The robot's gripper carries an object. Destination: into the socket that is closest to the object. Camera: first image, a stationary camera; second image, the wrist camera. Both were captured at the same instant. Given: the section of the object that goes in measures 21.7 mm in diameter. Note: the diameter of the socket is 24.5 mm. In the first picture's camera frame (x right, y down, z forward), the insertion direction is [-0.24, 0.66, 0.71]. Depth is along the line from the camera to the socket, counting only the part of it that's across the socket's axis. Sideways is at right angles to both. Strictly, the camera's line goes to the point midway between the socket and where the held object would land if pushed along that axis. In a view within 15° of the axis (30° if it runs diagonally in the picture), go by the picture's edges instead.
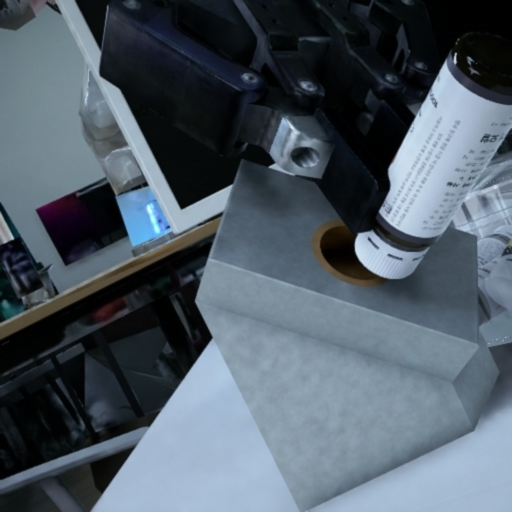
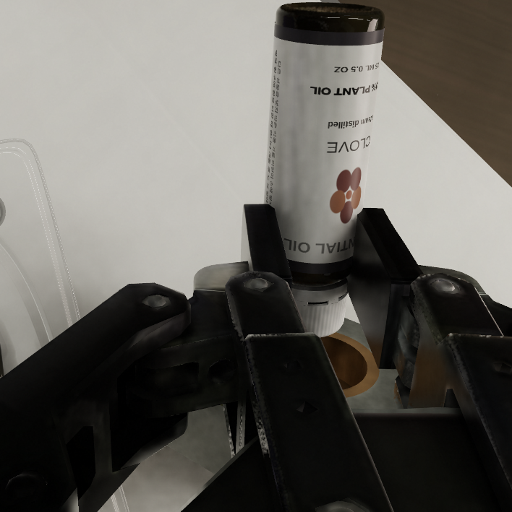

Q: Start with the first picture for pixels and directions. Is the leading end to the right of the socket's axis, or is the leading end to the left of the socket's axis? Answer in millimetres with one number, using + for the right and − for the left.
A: 9.2
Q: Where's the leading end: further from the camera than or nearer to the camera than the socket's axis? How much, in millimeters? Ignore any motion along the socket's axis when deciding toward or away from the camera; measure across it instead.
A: 2.8 mm nearer
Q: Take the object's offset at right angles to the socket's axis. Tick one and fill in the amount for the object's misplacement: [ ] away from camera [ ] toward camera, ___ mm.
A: Toward camera, 2.8 mm
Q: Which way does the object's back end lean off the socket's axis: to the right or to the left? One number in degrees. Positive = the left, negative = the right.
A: -1
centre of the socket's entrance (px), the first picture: [354, 252]
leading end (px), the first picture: [384, 255]
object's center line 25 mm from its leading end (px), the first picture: [415, 201]
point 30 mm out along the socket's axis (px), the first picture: [386, 187]
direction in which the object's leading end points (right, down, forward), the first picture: [-0.26, 0.66, 0.70]
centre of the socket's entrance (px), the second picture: [318, 360]
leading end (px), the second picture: [302, 317]
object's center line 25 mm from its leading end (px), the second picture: [310, 230]
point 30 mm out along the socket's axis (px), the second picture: [331, 255]
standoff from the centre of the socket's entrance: 7.1 mm
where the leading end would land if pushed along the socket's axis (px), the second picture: [299, 340]
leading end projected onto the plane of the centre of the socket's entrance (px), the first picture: [376, 269]
